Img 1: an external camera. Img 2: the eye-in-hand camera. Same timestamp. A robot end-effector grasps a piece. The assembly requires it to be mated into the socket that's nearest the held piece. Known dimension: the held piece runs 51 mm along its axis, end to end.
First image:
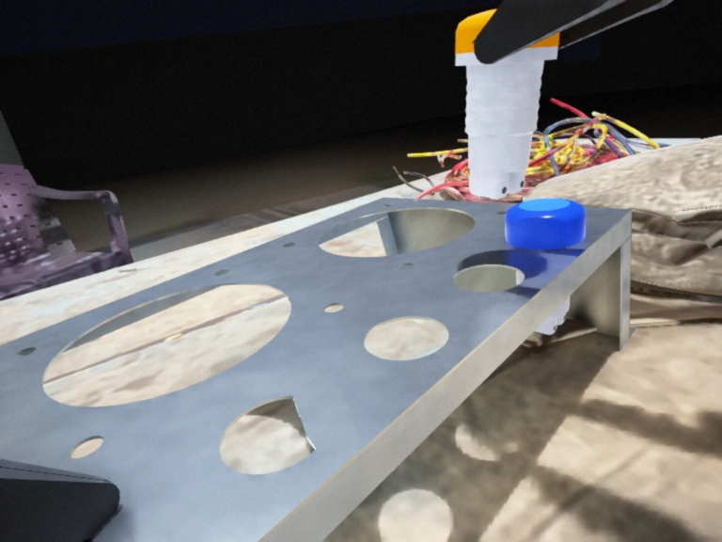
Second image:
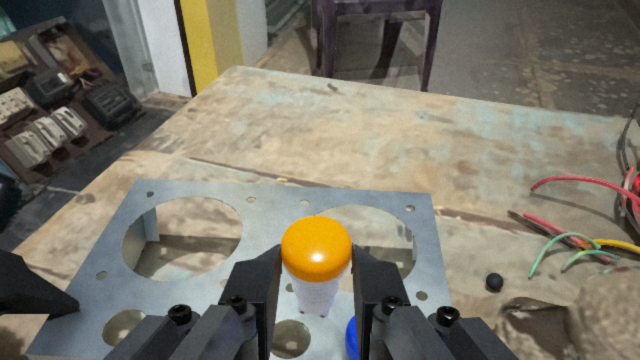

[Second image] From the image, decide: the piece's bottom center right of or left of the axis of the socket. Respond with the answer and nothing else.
right

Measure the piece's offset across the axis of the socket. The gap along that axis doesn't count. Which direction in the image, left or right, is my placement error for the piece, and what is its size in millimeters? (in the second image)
Right, 12.9 mm

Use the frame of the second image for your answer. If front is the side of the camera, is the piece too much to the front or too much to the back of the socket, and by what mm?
Too much to the back, 1.2 mm.

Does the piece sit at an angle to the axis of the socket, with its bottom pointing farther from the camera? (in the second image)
yes

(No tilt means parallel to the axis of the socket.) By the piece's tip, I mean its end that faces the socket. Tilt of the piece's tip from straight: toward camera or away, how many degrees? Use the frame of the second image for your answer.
Away, 6°

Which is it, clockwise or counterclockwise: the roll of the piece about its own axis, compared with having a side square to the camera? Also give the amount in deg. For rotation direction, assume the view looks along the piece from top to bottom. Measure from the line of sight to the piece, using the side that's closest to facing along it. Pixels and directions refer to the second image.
clockwise, 11°

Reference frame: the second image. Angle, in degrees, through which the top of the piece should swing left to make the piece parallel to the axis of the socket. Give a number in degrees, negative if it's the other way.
0

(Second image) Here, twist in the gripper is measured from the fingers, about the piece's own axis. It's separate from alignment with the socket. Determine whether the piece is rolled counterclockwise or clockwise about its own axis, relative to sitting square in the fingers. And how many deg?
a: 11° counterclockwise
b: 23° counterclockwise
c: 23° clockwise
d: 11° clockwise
d
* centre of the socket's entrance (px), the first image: (487, 277)
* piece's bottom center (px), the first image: (495, 194)
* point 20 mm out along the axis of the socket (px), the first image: (484, 215)
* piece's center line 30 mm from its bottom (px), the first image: (502, 92)
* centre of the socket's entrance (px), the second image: (288, 338)
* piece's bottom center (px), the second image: (314, 306)
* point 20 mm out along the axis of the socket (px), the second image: (287, 313)
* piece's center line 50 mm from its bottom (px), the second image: (316, 238)
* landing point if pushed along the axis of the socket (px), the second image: (315, 334)
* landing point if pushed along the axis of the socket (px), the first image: (498, 262)
